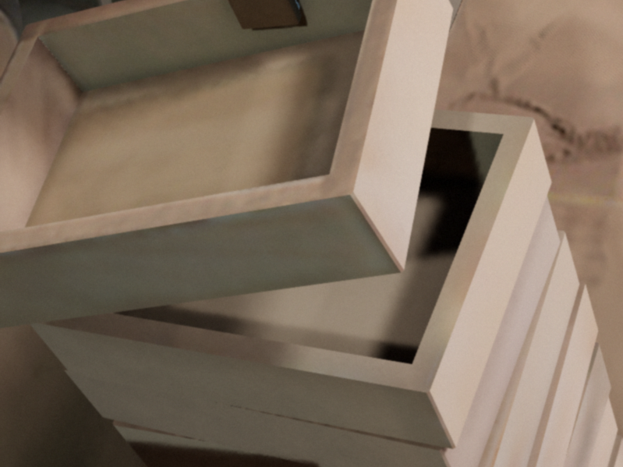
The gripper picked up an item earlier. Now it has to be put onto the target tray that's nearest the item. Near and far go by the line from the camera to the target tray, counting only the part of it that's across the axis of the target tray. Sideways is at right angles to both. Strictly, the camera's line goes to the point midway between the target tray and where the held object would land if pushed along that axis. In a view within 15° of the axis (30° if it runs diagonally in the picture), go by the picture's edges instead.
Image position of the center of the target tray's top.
[279, 219]
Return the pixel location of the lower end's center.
[217, 168]
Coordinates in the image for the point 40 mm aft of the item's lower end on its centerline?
[164, 96]
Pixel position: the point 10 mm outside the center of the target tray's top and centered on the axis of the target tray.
[271, 203]
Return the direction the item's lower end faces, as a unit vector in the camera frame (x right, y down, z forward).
[0.39, 0.63, 0.67]
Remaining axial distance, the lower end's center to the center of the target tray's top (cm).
3.78 cm
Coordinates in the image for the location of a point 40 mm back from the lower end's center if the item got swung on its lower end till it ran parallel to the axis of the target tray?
[177, 96]
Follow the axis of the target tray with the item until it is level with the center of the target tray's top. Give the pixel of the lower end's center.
[251, 230]
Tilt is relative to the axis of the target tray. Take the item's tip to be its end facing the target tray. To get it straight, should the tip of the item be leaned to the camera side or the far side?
Lean it 5° to the far side.
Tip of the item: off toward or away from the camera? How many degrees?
Toward, 5°
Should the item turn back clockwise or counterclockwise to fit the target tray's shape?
clockwise
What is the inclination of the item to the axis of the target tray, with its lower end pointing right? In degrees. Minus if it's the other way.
6
